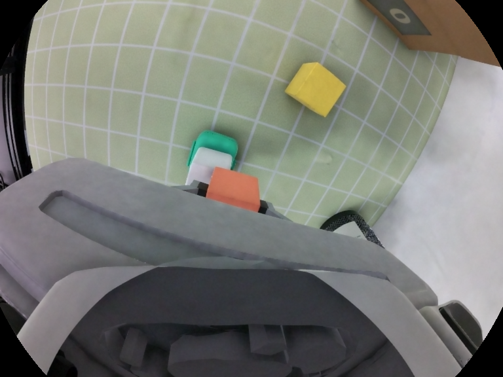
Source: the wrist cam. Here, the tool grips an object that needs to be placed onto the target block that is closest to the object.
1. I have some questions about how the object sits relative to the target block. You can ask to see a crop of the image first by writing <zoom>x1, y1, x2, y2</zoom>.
<zoom>160, 110, 330, 280</zoom>
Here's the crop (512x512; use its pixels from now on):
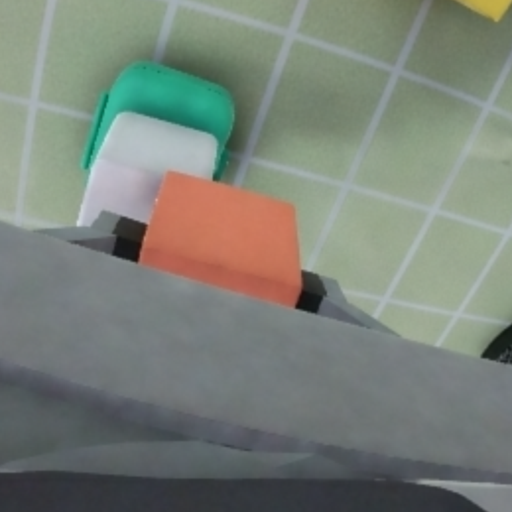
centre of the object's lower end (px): [216, 241]
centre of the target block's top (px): [137, 222]
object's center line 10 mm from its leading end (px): [212, 262]
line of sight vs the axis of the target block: 32.9 degrees
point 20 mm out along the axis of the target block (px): [128, 265]
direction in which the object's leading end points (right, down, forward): [0.01, -0.55, 0.84]
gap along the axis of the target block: 4.3 mm
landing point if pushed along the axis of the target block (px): [216, 232]
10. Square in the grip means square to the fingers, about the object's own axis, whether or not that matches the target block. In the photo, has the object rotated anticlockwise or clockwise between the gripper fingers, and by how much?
It has rotated 3.7° anticlockwise between the fingers.
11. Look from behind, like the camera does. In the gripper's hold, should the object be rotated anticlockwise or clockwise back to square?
It should be rotated clockwise by 3.7 degrees.
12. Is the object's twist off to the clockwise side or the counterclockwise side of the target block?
counterclockwise
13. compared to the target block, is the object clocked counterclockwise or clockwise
counterclockwise
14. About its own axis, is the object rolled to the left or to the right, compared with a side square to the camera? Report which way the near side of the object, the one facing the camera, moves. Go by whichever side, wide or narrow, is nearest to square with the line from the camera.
right
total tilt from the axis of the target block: 5.6 degrees
